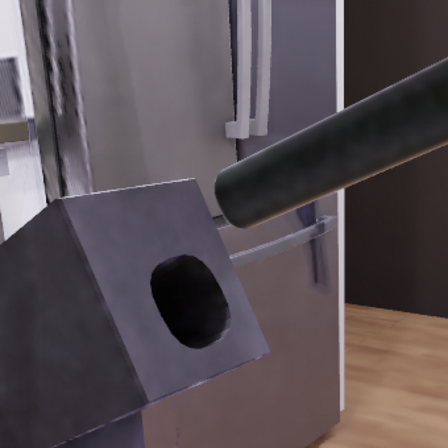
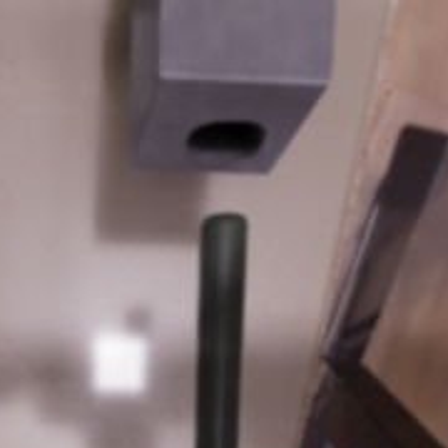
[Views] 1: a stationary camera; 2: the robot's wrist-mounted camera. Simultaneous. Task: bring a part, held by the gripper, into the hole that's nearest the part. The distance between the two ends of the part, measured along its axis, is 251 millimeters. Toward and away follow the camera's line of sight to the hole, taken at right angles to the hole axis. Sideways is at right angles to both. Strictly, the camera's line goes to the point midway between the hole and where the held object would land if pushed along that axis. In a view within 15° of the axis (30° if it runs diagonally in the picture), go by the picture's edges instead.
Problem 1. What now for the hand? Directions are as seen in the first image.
Tilt the part's tail end 7° toward the top of the picture, pivoting on its leading end. Shift the part 8 mm toward the bottom of the picture. Then push it straight in.
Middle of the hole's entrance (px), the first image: x=192, y=301
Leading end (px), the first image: x=231, y=201
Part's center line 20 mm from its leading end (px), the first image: x=367, y=138
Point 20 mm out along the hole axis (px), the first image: x=298, y=242
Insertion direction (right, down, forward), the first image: [-0.67, 0.29, 0.69]
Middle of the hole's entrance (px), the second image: x=224, y=142
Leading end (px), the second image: x=223, y=217
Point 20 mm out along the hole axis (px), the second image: x=219, y=271
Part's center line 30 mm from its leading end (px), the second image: x=217, y=414
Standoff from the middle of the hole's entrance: 15 mm
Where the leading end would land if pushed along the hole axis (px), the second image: x=227, y=115
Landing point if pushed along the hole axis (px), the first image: x=159, y=248
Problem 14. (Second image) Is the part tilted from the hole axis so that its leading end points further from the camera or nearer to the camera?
Nearer
